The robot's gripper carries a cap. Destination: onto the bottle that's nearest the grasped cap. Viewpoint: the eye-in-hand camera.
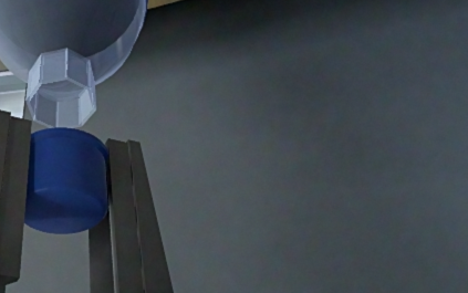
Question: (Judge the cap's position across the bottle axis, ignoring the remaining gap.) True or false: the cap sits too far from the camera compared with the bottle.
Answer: True
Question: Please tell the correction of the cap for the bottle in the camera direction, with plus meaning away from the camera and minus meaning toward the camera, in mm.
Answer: -3.9 mm
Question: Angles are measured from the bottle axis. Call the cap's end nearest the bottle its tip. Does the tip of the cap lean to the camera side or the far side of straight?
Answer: It leans to the camera side, by 6°.
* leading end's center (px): [61, 158]
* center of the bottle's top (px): [61, 105]
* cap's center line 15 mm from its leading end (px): [60, 194]
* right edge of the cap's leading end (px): [108, 159]
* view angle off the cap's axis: 53°
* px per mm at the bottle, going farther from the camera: 1.9
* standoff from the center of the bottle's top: 24.6 mm
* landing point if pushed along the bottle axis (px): [62, 113]
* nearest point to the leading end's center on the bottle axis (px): [60, 150]
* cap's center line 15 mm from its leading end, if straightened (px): [60, 191]
